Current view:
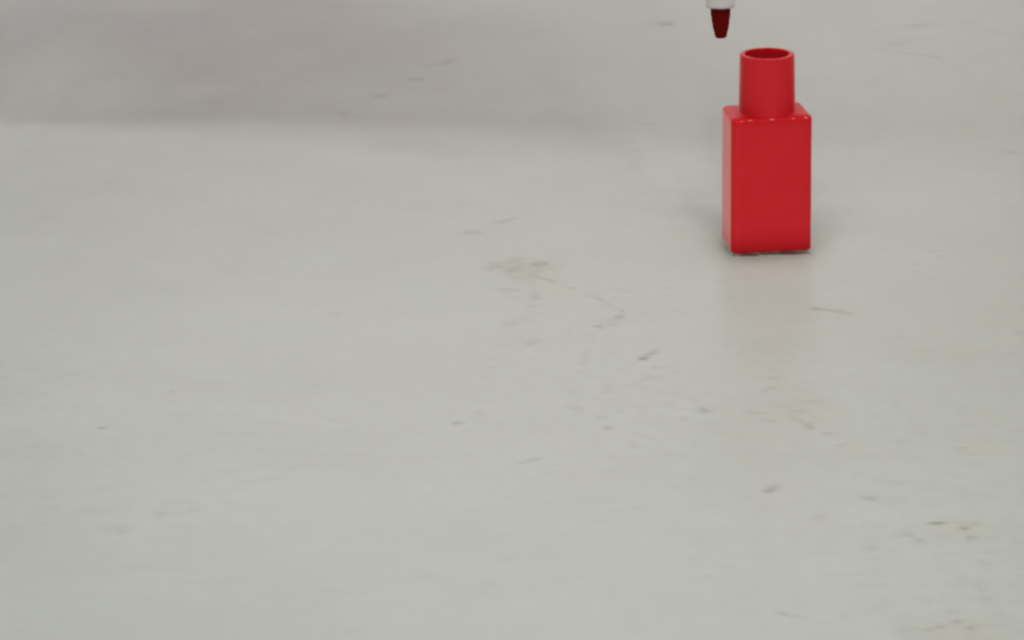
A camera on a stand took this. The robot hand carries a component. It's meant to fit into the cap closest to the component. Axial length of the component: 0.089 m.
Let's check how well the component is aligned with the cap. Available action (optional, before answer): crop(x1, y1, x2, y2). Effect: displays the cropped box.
crop(620, 0, 820, 200)
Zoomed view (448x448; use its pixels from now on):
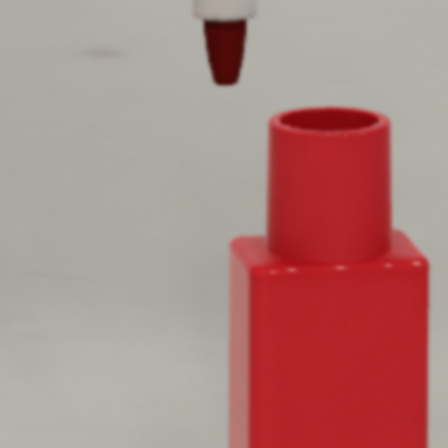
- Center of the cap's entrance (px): (329, 120)
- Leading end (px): (226, 84)
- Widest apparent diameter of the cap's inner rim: 99 px
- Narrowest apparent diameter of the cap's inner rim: 22 px
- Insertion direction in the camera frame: [0.02, 0.96, 0.29]
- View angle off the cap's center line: 77.0 degrees
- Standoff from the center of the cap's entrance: 3.7 mm
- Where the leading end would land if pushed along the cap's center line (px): (225, 133)
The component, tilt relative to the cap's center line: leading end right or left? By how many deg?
0.9 degrees right
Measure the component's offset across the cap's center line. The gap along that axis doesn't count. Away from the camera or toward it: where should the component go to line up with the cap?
Away from it
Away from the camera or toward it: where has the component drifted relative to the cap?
Toward it
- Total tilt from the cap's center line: 1.3 degrees
